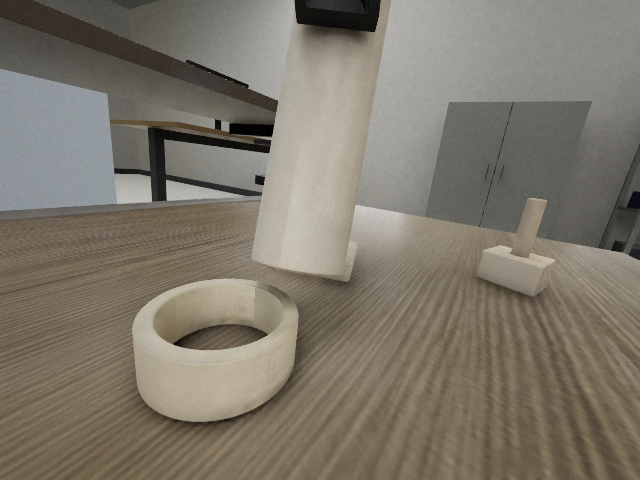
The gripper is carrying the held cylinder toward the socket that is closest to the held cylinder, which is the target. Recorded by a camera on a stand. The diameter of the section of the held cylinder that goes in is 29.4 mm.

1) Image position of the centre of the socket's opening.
[223, 309]
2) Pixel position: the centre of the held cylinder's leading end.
[297, 267]
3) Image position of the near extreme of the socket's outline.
[211, 349]
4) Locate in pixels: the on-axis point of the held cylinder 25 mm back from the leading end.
[311, 189]
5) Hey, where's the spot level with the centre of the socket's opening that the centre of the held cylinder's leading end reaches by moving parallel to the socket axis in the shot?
[295, 291]
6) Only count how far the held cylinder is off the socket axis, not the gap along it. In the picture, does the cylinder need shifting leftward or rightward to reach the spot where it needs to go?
It needs shifting leftward.
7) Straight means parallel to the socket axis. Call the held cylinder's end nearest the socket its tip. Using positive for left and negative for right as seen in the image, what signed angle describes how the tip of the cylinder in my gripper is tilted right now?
6°
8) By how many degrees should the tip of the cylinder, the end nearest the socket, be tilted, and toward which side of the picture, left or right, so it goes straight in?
6° to the right
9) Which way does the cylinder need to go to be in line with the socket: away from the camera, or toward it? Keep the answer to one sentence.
It needs to go toward the camera.
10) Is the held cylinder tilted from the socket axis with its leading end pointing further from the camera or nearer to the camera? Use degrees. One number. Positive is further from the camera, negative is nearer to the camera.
-14
